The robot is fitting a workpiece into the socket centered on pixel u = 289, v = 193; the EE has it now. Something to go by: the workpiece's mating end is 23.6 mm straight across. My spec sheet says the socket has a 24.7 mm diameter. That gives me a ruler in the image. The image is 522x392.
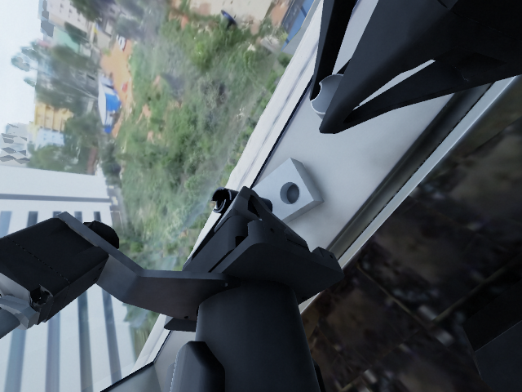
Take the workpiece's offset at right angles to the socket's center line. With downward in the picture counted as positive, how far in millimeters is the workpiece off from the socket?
+20 mm
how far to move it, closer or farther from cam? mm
closer, 21 mm
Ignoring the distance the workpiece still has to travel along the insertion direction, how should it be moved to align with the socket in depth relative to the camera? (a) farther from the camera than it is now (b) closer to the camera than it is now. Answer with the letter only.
b
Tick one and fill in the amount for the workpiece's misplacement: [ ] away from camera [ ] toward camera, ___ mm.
Away from camera, 21 mm
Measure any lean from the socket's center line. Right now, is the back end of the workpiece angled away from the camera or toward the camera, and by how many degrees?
Away from the camera, 6.6 degrees
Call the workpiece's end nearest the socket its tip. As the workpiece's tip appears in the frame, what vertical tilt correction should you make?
Tip tilted up
